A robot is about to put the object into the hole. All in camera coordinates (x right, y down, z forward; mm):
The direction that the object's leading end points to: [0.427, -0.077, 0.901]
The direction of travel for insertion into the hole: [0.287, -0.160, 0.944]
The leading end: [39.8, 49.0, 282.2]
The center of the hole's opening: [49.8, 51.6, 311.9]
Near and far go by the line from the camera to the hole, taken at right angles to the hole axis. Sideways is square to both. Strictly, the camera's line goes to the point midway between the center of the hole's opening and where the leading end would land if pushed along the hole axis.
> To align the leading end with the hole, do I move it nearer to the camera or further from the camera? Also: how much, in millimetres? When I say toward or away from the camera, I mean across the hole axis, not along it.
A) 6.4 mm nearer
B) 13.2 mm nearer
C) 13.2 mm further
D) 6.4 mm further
D
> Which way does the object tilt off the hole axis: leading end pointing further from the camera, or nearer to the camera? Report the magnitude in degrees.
further, 1°
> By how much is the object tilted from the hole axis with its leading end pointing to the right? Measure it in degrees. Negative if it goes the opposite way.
+10
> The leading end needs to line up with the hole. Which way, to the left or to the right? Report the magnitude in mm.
right, 4.0 mm
